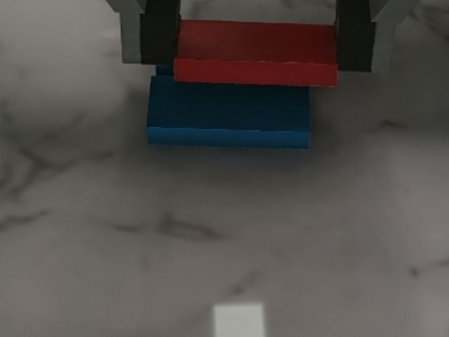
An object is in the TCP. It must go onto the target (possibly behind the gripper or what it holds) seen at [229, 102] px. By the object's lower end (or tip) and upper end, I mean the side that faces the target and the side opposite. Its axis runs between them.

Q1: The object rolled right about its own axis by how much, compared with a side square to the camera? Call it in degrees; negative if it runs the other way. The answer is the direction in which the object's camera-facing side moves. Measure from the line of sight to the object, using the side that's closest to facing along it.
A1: 0.1
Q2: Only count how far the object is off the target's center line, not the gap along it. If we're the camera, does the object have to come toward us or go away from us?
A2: toward us
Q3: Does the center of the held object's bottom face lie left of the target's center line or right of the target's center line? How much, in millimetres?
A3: Right, 6.8 mm
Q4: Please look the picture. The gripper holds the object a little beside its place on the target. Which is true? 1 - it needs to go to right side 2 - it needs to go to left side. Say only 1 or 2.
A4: 2
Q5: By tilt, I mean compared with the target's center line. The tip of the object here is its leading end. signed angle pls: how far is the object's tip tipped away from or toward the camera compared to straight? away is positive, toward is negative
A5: -8.5°
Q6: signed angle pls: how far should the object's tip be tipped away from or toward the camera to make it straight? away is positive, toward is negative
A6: +8.5°
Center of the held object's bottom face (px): [255, 63]
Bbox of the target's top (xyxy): [144, 74, 311, 132]
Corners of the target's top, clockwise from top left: [150, 74], [309, 79], [311, 132], [144, 127]
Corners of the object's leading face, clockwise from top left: [178, 40], [334, 46], [336, 87], [173, 81]
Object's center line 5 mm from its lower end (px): [256, 48]
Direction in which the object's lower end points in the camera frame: [-0.03, 0.79, 0.61]
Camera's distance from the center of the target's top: 33.9 cm
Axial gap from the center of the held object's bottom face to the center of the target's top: 4.7 mm
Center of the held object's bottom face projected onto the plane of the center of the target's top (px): [255, 76]
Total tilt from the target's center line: 8.5 deg
